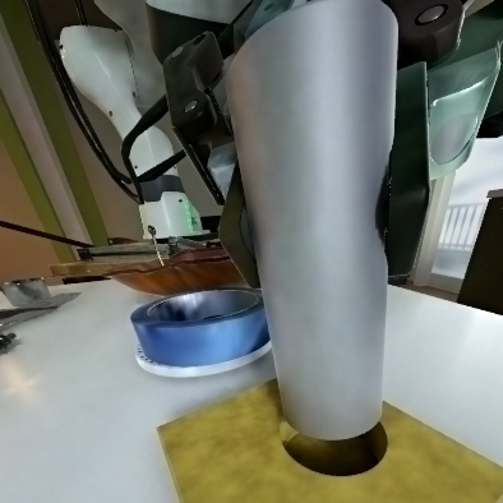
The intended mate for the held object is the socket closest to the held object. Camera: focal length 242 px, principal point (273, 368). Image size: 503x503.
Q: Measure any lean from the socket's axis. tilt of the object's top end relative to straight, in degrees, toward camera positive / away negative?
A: -3°
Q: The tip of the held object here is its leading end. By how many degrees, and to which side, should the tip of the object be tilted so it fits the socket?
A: 6° to the left
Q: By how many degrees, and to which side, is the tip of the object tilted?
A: 6° to the right
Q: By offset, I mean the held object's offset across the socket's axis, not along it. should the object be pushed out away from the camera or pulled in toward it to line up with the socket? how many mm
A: pulled in toward the camera, 5.2 mm
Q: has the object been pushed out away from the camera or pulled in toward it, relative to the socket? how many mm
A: pushed out away from the camera, 5.2 mm
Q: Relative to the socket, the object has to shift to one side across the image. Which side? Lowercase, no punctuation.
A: right
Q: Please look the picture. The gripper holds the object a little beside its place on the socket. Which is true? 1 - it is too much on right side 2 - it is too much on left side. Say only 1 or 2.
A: 2
